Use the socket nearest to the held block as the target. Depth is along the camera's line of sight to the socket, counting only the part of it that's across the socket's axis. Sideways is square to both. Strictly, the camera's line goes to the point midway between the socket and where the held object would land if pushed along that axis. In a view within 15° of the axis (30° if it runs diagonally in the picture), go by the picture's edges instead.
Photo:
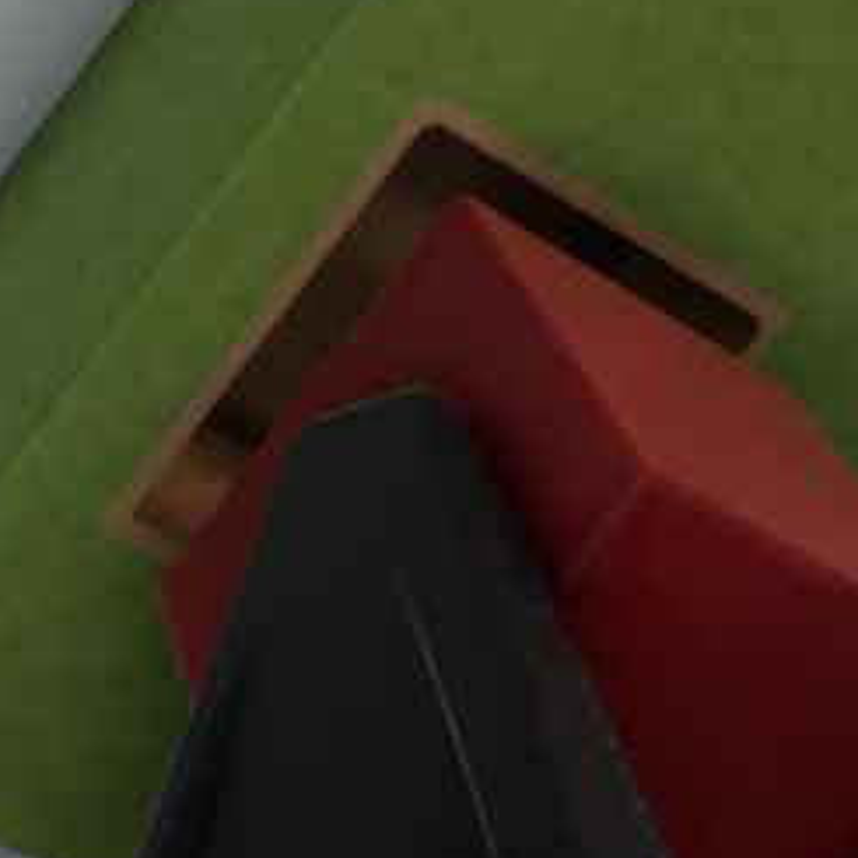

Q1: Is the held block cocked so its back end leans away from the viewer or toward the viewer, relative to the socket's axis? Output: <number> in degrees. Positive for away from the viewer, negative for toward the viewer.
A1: 0.3
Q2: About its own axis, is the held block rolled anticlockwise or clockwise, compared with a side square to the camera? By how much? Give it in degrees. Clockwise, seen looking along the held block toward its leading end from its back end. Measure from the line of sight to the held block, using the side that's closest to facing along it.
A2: anticlockwise, 27.5°
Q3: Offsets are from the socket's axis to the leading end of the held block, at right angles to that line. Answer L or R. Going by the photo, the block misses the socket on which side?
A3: L
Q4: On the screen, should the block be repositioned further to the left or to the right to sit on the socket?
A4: It should be repositioned further to the right.
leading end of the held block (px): (481, 479)
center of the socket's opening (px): (459, 416)
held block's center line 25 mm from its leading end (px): (632, 766)
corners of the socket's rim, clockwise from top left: (429, 117), (766, 322), (487, 687), (127, 518)
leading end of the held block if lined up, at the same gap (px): (490, 474)
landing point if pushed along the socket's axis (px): (451, 420)
